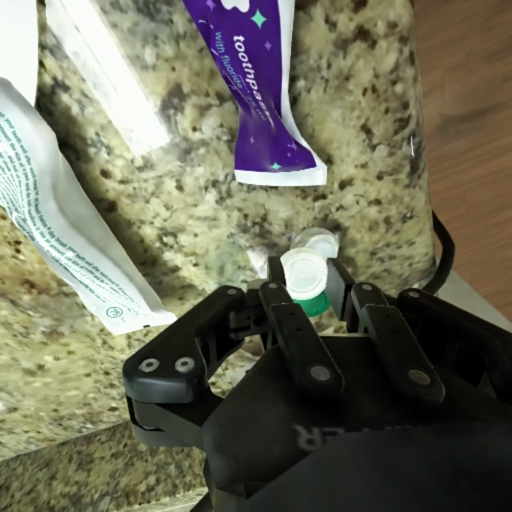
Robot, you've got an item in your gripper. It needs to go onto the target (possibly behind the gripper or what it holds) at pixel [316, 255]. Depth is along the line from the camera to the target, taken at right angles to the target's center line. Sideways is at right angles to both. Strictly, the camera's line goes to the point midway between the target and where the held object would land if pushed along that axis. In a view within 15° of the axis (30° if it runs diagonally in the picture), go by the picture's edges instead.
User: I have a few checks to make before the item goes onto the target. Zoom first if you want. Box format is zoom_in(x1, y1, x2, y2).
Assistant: zoom_in(220, 200, 360, 340)
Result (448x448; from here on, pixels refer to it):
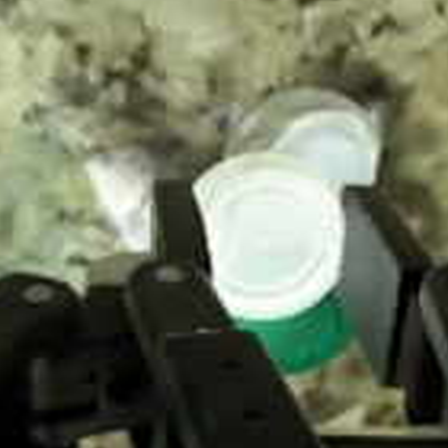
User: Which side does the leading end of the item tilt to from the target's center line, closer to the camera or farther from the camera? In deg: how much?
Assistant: Farther, 12 degrees
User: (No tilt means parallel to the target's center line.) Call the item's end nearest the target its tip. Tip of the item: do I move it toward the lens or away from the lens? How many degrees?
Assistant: Toward the lens, 12°
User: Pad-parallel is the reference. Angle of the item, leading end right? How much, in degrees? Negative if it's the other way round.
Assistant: 0
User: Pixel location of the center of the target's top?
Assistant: (310, 178)
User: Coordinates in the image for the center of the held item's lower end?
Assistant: (259, 230)
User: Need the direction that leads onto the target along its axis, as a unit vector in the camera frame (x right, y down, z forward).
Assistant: [-0.06, -0.54, 0.84]
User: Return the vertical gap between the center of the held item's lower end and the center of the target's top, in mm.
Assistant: 10.5 mm
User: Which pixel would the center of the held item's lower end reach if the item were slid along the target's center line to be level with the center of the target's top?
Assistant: (249, 199)
